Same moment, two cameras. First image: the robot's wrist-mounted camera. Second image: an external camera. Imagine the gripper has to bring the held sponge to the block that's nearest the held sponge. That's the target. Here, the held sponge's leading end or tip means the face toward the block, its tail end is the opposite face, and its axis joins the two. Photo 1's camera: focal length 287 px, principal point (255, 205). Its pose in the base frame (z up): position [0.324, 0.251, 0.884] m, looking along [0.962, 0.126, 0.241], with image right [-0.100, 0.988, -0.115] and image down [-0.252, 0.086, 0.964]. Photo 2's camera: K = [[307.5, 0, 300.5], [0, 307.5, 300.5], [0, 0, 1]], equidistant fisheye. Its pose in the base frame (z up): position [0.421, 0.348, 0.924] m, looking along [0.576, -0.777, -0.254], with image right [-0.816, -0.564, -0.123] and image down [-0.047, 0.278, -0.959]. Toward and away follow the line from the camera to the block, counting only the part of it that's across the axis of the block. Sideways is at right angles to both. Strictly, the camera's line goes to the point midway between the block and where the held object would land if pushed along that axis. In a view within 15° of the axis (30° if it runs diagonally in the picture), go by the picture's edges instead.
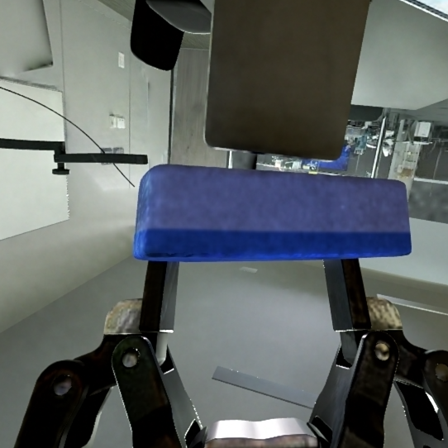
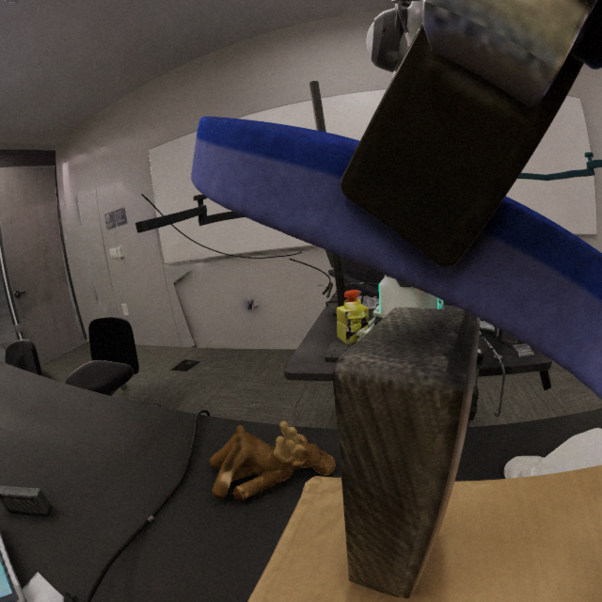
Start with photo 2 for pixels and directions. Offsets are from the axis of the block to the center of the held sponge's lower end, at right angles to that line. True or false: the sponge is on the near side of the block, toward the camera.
False
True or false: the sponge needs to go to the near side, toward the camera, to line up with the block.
True
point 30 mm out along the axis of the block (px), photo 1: (259, 224)
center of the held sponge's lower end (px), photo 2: (417, 241)
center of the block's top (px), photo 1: (268, 153)
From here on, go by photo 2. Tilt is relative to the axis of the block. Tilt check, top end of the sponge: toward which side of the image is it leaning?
Right
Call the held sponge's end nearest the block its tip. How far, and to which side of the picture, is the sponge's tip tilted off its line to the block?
24.9° to the left
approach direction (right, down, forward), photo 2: [0.12, 0.96, 0.25]
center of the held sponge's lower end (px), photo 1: (256, 211)
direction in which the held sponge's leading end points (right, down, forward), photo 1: [0.00, -0.98, 0.21]
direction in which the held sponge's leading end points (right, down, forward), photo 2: [-0.22, 0.82, 0.53]
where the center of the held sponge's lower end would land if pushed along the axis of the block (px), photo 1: (263, 153)
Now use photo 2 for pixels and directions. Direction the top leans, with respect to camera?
Toward the camera.
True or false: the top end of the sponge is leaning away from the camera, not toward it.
False
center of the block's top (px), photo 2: (420, 330)
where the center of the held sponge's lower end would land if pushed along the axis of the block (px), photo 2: (420, 328)
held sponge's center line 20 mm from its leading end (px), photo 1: (256, 259)
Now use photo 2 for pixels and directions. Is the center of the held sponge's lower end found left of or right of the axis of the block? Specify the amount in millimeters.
left, 0.1 mm
